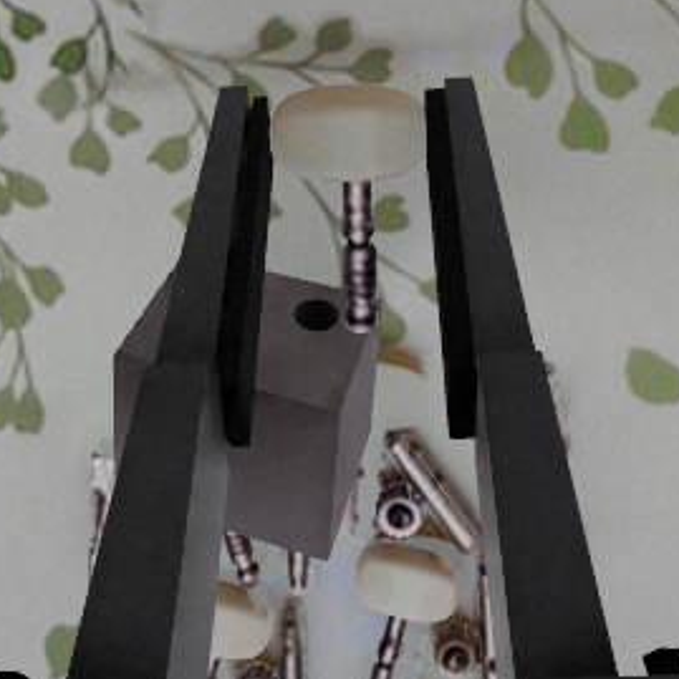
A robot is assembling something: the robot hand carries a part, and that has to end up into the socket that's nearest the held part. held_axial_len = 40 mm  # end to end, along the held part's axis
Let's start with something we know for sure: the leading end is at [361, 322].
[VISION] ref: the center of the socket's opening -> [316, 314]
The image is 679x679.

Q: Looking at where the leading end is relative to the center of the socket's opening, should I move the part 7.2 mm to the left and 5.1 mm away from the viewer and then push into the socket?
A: No. Tilt the part's rear end 6° to the right and 4° toward the viewer, pivoting on its leading end. Then make that move, and slide it straight in.
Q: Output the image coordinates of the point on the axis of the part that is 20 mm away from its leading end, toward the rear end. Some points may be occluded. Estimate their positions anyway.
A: [356, 208]
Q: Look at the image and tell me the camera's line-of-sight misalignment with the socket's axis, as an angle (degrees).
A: 49
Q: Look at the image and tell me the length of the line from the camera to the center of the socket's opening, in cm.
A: 17.9 cm
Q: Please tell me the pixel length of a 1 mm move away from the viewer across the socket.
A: 4.4
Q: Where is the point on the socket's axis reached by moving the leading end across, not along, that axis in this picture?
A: [317, 296]
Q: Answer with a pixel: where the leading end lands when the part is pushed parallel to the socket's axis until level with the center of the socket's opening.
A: [359, 341]
